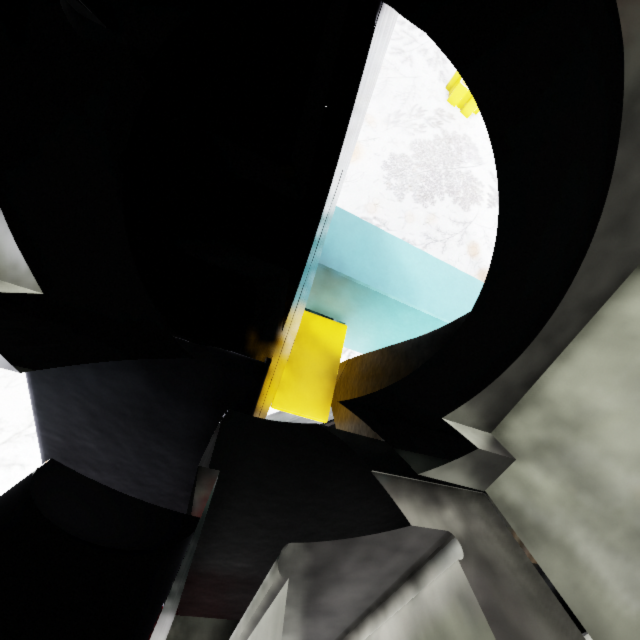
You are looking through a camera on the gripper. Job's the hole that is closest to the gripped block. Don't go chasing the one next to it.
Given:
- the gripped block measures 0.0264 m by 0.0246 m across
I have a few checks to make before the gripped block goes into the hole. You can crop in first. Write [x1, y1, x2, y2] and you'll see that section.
[250, 250, 450, 450]
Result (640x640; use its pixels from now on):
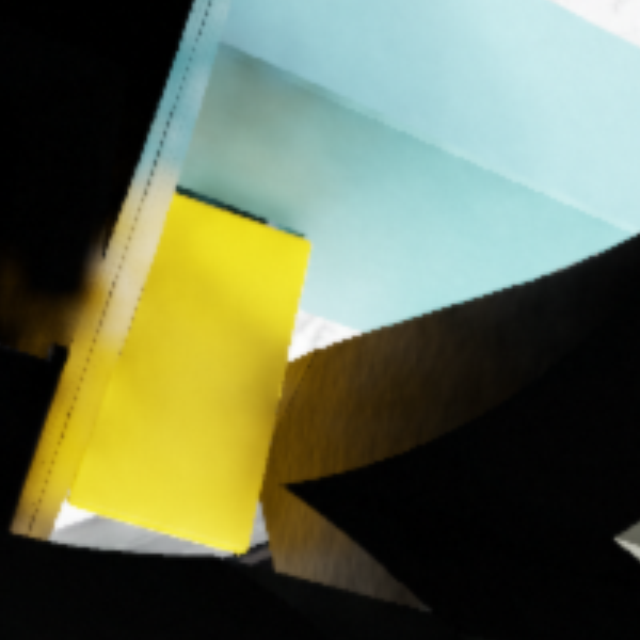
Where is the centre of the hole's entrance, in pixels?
[215, 234]
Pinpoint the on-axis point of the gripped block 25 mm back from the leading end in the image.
[190, 367]
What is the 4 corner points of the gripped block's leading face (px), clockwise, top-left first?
[171, 189], [313, 239], [269, 280], [150, 240]
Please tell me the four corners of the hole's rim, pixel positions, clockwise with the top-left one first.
[166, 180], [307, 235], [254, 277], [136, 233]
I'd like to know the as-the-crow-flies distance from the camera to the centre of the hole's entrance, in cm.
12.0 cm
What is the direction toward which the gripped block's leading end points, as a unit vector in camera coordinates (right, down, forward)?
[0.25, -0.87, 0.43]
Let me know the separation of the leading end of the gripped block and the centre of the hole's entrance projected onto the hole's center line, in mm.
2.6 mm
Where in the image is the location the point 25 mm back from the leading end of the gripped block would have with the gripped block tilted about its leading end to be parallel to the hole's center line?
[192, 366]
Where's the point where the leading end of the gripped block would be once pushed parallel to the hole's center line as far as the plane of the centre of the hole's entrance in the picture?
[228, 228]
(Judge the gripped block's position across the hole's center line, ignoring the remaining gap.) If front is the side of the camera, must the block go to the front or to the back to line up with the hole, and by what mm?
To the back, 4.1 mm.
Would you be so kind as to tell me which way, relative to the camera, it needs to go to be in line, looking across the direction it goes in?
Away from the camera
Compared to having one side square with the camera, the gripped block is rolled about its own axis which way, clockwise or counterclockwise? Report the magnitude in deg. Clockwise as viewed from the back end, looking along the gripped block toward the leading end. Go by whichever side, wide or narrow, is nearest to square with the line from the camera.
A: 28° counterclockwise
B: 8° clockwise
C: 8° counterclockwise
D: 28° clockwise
B
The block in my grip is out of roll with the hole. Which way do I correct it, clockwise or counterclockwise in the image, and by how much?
Clockwise, by 4°.
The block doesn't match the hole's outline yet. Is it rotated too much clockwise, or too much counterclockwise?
It's rotated too much counterclockwise.
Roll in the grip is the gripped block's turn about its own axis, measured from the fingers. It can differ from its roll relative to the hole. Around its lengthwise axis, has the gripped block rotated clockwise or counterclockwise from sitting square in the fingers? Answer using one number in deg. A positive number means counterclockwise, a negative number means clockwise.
1
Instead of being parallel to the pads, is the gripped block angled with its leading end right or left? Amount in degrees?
0°
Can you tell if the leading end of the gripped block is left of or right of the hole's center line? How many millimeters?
right, 2.1 mm
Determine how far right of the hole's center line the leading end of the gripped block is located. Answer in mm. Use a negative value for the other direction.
2.1
